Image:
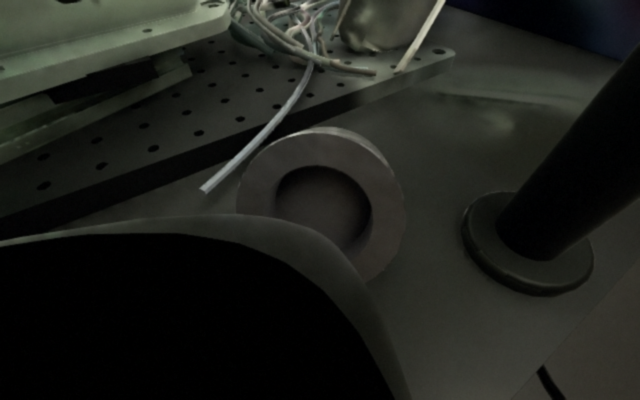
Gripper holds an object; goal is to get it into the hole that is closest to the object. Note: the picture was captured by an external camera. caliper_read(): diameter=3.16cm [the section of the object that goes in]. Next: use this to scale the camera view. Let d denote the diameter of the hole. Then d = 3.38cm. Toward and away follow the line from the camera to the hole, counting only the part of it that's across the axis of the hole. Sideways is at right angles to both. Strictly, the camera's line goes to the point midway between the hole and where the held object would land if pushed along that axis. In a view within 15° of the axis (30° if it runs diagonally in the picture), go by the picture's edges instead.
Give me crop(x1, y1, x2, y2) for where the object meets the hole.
crop(80, 10, 470, 400)
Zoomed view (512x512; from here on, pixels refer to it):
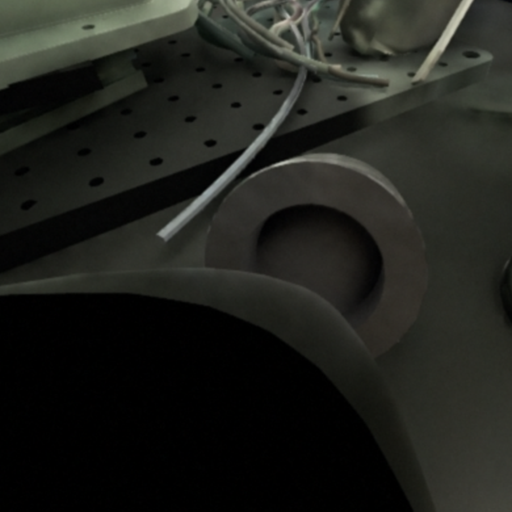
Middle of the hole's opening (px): (310, 276)
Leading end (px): (275, 364)
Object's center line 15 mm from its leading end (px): (233, 428)
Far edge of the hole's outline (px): (287, 334)
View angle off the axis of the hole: 23°
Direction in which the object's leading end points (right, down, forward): [0.18, -0.12, 0.98]
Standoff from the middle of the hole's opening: 34.6 mm
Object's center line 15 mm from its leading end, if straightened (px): (241, 452)
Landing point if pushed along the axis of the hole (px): (311, 275)
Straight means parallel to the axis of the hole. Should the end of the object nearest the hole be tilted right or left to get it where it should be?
left
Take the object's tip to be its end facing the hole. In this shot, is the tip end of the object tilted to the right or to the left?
It's tilted to the right.
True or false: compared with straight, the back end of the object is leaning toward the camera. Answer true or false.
true
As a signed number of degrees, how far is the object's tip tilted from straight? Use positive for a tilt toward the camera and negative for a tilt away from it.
-8°
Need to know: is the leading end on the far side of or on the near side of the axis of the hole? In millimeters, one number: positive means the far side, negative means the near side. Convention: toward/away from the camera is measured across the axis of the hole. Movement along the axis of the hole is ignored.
-0.1
